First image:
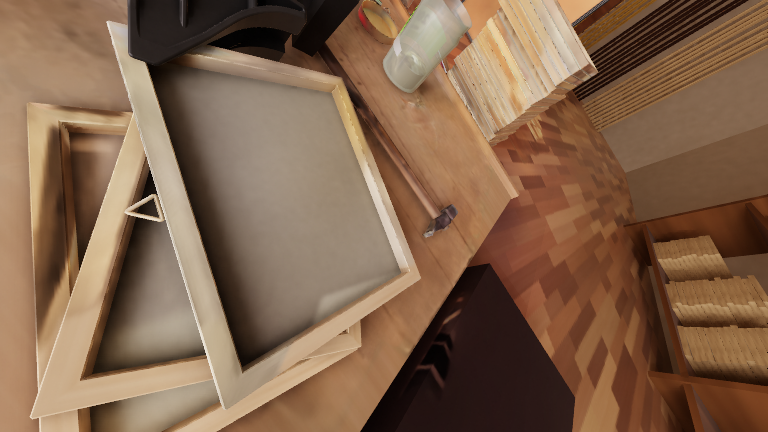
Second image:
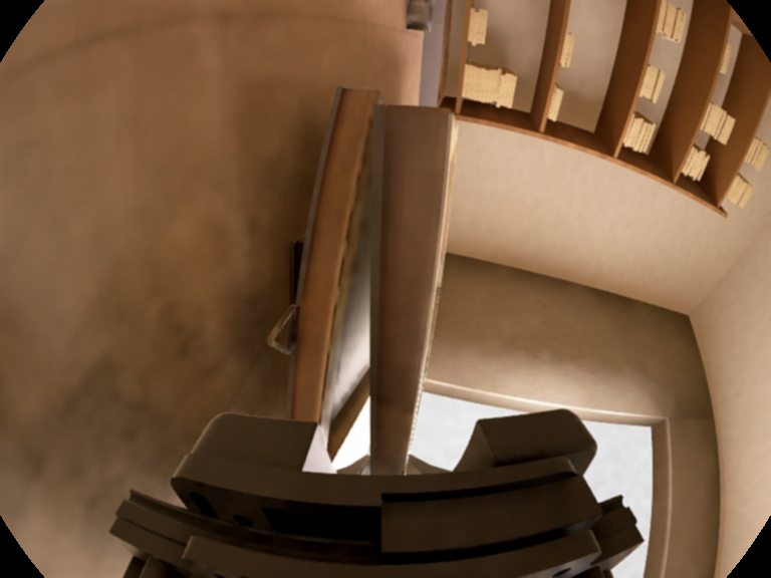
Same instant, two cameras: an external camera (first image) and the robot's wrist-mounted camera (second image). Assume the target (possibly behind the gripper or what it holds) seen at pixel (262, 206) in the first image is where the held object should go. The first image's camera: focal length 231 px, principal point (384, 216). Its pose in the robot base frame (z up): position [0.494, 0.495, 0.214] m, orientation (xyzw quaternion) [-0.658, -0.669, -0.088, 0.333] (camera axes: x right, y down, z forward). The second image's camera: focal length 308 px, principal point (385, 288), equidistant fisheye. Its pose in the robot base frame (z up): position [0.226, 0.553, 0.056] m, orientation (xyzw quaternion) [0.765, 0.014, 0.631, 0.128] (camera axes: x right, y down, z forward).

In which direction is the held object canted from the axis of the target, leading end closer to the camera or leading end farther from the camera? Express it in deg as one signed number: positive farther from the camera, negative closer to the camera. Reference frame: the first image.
-1
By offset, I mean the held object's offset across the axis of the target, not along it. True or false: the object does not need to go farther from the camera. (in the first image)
True
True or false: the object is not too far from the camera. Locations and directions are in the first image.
False
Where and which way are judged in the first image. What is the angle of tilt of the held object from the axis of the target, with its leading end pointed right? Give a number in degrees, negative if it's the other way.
-4
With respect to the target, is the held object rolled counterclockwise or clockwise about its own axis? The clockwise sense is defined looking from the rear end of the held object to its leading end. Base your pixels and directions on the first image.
counterclockwise
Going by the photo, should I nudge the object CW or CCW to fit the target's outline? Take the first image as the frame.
Nudge it 21° CW.
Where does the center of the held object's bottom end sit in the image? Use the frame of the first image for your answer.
(290, 190)
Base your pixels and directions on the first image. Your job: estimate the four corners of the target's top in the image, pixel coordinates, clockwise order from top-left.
(152, 51), (351, 125), (362, 347), (25, 423)
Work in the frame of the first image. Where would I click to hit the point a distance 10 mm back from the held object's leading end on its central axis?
(294, 185)
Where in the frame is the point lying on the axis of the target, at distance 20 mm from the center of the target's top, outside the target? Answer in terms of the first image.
(267, 196)
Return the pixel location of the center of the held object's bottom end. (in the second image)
(418, 273)
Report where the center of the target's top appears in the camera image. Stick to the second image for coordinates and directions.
(393, 292)
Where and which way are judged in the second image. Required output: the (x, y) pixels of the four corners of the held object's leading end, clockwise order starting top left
(373, 104), (442, 124), (425, 299), (370, 510)
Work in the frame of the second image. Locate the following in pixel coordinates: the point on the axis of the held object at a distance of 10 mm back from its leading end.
(435, 275)
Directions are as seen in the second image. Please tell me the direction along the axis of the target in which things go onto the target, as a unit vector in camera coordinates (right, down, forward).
[-0.96, -0.21, 0.17]
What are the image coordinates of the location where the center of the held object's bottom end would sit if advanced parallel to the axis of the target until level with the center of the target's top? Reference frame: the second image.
(396, 268)
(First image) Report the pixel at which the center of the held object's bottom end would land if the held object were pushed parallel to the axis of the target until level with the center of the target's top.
(286, 197)
